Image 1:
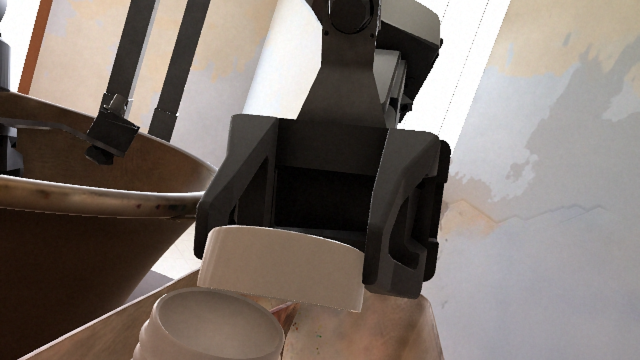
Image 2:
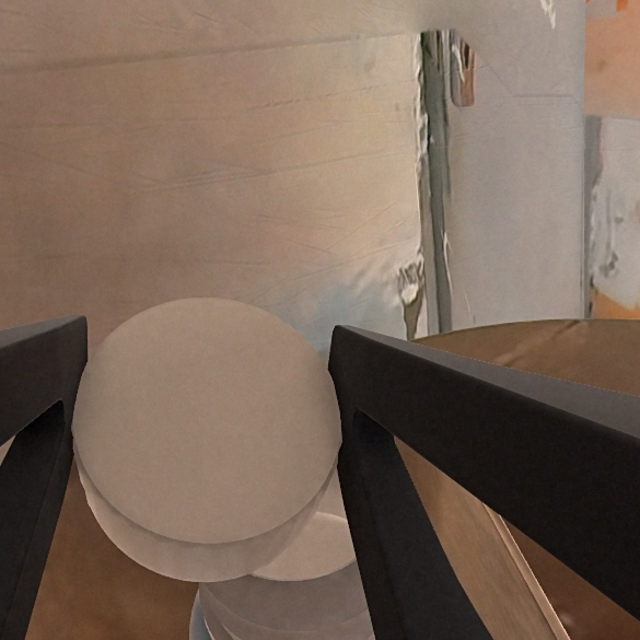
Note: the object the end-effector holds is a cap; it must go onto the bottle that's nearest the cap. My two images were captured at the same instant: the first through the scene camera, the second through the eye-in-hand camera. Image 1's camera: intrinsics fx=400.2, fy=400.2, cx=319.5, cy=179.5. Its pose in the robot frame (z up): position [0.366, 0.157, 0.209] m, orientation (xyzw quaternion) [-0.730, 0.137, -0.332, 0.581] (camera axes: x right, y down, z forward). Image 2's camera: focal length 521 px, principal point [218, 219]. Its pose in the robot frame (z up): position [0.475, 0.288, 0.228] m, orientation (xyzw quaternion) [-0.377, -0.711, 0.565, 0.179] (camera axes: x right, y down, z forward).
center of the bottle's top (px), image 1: [222, 318]
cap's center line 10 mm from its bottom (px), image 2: [207, 409]
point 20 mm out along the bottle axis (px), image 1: [245, 247]
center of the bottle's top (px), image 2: [289, 487]
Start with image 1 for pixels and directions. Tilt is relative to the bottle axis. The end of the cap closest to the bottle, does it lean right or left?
It leans right.
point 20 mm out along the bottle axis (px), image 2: [272, 389]
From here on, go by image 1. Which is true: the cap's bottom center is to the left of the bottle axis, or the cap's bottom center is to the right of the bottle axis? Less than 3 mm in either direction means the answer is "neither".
right
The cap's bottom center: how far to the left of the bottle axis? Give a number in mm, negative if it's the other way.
-12.3
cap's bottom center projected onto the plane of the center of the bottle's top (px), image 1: [265, 339]
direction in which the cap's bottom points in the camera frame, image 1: [-0.15, 0.94, -0.31]
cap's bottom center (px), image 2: [204, 441]
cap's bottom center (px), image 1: [279, 299]
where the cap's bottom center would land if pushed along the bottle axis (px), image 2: [216, 493]
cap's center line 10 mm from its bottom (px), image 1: [286, 259]
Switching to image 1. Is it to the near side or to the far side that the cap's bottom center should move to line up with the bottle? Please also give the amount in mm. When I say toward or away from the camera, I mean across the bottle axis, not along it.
far side, 3.6 mm
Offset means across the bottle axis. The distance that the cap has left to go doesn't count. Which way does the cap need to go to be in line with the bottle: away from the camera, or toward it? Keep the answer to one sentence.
It needs to go away from the camera.
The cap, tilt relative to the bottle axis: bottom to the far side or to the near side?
near side
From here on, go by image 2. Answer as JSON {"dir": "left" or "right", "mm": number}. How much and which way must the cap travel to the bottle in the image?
{"dir": "right", "mm": 12.6}
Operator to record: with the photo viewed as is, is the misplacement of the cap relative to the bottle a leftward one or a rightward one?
Leftward
